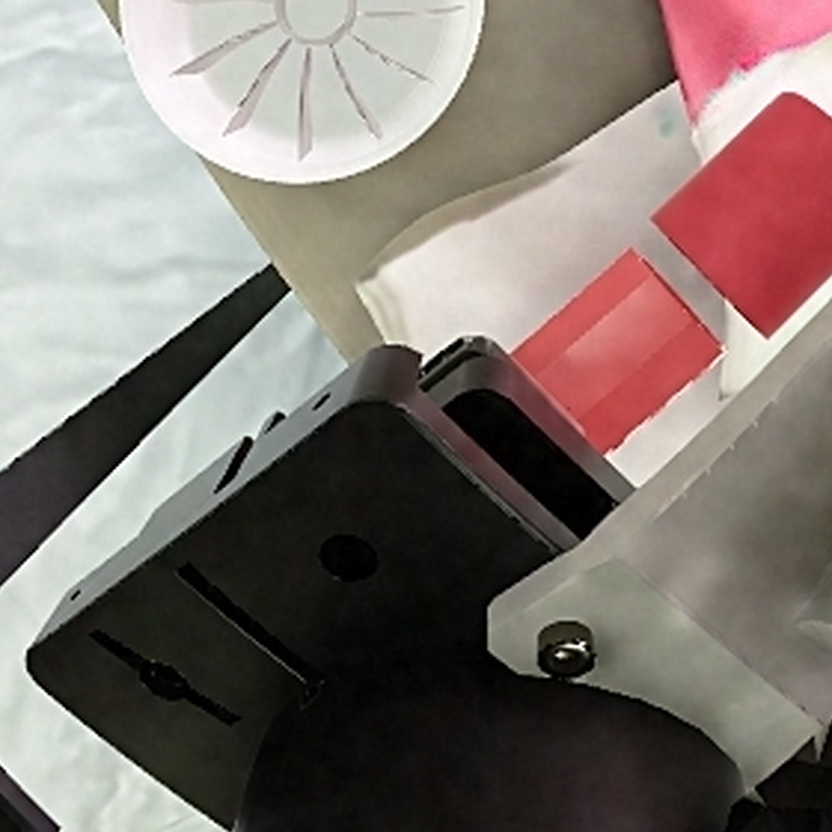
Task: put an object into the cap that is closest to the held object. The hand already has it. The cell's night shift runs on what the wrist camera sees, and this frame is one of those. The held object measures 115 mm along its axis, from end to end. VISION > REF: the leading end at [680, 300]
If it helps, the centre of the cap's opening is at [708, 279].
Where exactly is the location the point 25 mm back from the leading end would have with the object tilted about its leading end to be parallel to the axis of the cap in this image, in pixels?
[584, 389]
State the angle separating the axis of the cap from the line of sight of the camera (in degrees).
89 degrees
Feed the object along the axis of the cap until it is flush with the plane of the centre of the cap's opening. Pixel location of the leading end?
[705, 276]
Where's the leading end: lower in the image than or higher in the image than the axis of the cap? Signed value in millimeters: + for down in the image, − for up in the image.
-0.6
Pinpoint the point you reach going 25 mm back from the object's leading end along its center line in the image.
[582, 386]
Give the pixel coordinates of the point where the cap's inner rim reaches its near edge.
[708, 278]
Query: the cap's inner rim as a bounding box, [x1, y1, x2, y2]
[652, 220, 763, 336]
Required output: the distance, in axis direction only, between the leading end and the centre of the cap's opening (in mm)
6.7 mm
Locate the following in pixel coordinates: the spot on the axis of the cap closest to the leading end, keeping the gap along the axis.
[683, 302]
